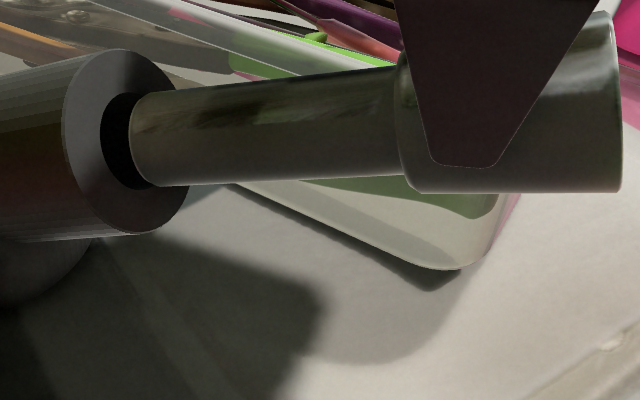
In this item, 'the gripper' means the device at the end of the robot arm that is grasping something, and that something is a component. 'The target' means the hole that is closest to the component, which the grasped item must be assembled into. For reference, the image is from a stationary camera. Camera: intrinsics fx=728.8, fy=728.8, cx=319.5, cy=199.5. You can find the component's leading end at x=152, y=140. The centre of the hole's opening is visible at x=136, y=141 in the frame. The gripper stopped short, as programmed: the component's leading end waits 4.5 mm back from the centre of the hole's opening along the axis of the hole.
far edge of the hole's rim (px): x=167, y=136
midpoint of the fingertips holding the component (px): x=474, y=124
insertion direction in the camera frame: [-0.88, 0.08, 0.48]
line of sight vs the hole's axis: 48 degrees
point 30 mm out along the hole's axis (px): x=247, y=124
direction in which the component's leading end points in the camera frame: [-0.95, 0.05, 0.30]
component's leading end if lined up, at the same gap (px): x=151, y=138
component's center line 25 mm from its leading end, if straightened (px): x=245, y=125
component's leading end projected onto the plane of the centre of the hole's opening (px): x=136, y=142
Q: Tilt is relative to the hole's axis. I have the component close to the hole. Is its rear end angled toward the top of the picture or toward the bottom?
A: Bottom
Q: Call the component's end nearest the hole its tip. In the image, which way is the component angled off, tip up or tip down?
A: Tip up
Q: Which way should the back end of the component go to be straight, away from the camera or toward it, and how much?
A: Toward the camera, 11 degrees.
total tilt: 11 degrees
